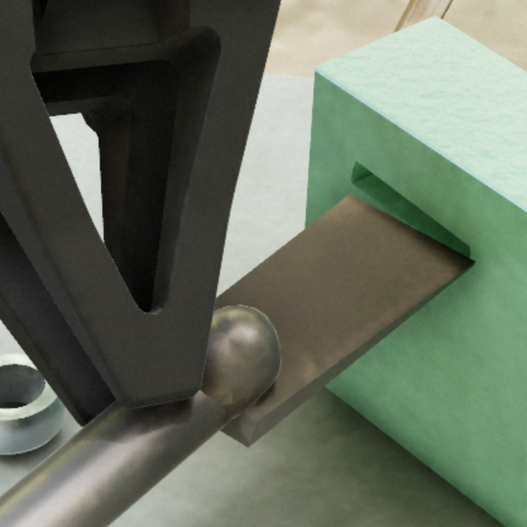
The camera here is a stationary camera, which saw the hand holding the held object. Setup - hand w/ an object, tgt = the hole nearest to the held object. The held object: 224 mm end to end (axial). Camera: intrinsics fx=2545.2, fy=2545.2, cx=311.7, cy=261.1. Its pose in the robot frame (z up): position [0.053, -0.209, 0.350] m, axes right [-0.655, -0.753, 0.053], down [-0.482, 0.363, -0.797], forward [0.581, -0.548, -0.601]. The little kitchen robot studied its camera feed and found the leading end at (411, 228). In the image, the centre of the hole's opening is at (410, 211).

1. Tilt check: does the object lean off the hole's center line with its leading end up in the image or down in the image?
Up
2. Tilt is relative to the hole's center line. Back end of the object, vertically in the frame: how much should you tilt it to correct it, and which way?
11.2°, up
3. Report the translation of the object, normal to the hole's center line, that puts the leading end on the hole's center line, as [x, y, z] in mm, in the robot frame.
[3.9, 0.0, 0.4]
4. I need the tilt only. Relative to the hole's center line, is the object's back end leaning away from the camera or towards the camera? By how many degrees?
Towards, 0.7°
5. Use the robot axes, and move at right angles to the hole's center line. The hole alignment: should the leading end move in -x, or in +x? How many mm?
+x, 3.9 mm
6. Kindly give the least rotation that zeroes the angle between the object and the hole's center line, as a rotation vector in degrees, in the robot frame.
[7, 0, -9]
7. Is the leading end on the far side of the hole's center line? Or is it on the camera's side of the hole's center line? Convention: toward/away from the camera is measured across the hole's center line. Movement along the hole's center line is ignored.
Camera's side
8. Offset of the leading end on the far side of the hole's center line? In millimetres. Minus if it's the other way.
-2.4
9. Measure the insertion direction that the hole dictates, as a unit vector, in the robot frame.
[0.00, -1.00, 0.00]
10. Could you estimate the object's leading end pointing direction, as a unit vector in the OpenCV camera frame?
[0.65, -0.53, 0.55]
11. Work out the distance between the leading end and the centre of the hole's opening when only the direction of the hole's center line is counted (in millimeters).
3.2 mm
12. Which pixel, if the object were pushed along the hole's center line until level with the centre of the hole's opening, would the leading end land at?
(423, 222)
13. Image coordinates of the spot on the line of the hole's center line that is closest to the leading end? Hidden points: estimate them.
(397, 217)
